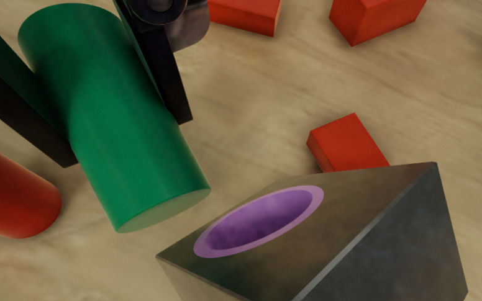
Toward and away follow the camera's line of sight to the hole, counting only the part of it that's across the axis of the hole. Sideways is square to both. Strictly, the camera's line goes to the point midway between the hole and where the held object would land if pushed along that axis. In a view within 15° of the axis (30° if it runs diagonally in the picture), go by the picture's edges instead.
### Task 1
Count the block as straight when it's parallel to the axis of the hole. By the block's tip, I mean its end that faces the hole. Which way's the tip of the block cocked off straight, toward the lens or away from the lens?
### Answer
Toward
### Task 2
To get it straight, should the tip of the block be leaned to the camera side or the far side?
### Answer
Lean it 20° to the far side.
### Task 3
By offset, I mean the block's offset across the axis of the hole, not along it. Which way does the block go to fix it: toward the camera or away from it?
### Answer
Toward the camera, 16.9 mm.
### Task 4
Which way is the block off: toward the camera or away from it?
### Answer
Away from the camera, 16.9 mm.
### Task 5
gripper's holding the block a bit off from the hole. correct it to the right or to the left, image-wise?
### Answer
to the right
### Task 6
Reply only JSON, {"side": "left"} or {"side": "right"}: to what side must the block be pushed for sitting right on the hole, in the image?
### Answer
{"side": "right"}
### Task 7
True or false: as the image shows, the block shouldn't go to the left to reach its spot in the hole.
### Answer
True
